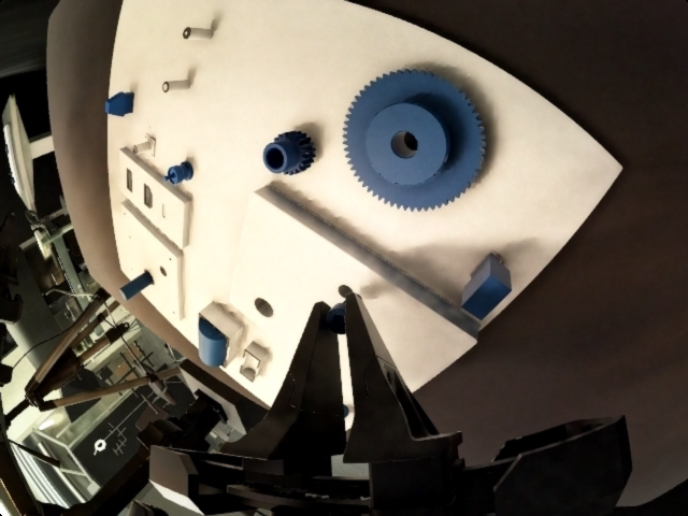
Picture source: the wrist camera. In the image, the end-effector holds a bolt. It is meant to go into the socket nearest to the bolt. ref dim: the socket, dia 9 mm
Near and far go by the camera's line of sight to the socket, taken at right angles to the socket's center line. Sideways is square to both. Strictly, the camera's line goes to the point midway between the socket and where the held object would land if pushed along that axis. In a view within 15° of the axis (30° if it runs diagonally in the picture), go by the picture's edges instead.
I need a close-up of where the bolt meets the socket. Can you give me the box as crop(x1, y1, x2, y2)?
crop(320, 270, 430, 380)
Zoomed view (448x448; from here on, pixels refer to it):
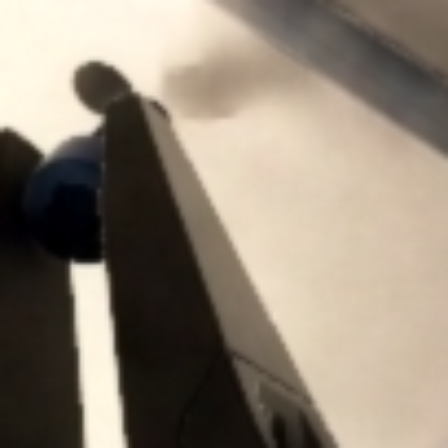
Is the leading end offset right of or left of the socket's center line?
right
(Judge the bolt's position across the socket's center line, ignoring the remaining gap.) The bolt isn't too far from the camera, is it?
No, it isn't.
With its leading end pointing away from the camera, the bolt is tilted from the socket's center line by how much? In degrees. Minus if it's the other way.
18
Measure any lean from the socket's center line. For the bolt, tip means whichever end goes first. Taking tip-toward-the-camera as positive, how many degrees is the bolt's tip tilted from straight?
-18 degrees
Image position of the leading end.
[141, 124]
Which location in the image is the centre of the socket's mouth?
[102, 90]
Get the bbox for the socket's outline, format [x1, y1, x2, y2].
[73, 62, 132, 117]
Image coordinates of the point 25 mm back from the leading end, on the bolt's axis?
[85, 201]
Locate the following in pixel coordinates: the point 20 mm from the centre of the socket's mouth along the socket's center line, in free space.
[35, 178]
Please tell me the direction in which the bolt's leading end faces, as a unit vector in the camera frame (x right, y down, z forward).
[0.28, -0.21, 0.94]
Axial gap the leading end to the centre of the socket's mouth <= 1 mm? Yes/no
no
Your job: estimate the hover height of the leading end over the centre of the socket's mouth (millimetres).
5.8 mm
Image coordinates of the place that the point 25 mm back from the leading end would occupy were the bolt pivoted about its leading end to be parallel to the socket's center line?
[55, 246]
